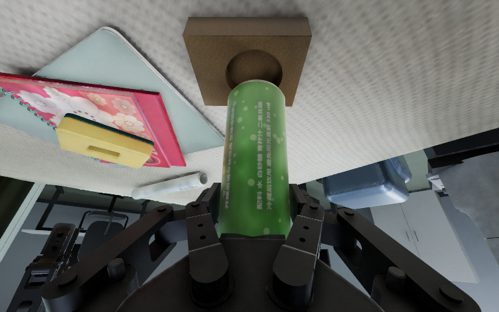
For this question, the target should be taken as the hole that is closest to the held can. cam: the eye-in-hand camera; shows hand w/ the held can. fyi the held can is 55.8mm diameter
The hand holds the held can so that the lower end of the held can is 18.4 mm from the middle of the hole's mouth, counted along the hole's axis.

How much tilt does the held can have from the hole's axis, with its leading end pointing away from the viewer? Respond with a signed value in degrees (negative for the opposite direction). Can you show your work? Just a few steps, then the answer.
If it were straight, the held can would be seen about 44° from end-on
It's seen about 53° from end-on
Its back end leans 53 - 44 = 9° away from the viewer, so its leading end points toward the viewer
Answer: -9
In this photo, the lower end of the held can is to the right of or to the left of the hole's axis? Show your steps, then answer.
Leading end at [256, 96], hole at [253, 77]
Gap along the axis ≈ 18.4 mm
Pushed straight in, it lands at [256, 83]
Its miss has a component of 2.5 px to the right
Scale that way ≈ 0.97 px/mm
Offset = 2.5 / 0.97 = 2.6 mm
Answer: right
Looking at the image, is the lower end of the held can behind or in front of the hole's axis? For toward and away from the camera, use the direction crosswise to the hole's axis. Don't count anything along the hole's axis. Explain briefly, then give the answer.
Leading end at [256, 96], hole at [253, 77]
Gap along the axis ≈ 18.4 mm
Pushed straight in, it lands at [256, 83]
Its miss has a component of 6.3 px away from the viewer
Scale that way ≈ 0.82 px/mm
Offset = 6.3 / 0.82 = 7.7 mm
Answer: behind
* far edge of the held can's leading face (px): [256, 110]
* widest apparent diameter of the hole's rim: 57 px
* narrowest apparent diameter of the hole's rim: 49 px
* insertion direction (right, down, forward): [0.02, -0.88, 0.47]
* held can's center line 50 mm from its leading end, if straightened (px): [256, 138]
